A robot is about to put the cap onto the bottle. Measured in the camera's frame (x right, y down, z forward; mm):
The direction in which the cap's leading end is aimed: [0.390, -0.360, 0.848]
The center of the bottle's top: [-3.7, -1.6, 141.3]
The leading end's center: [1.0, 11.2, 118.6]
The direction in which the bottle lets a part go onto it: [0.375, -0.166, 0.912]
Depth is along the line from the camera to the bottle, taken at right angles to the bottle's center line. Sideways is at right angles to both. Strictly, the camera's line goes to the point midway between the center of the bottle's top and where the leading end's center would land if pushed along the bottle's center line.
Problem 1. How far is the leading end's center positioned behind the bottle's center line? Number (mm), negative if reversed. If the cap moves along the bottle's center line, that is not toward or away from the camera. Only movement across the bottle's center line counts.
-7.6
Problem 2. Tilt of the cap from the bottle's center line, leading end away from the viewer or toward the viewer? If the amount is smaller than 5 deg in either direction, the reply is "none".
toward
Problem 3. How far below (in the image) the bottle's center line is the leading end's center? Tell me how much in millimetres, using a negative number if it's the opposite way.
14.1
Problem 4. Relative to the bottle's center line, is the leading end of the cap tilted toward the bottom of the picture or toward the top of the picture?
up
